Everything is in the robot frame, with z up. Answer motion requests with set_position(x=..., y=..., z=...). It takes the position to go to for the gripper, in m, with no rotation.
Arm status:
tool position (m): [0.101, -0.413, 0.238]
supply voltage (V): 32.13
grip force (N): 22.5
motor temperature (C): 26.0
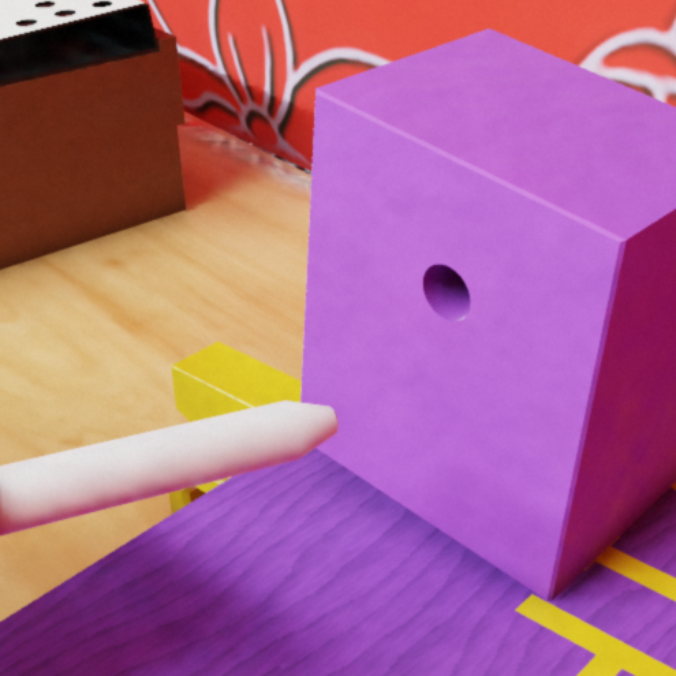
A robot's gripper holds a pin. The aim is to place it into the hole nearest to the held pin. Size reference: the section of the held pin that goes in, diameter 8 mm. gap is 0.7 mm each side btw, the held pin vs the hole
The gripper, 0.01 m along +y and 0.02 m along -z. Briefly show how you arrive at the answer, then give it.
Now at [0.101, -0.413, 0.238]
Move by [0.000, 0.010, -0.020]
x: 0.101 + 0.000 = 0.101
y: -0.413 + 0.010 = -0.403
z: 0.238 - 0.020 = 0.218
Answer: set_position(x=0.101, y=-0.403, z=0.218)
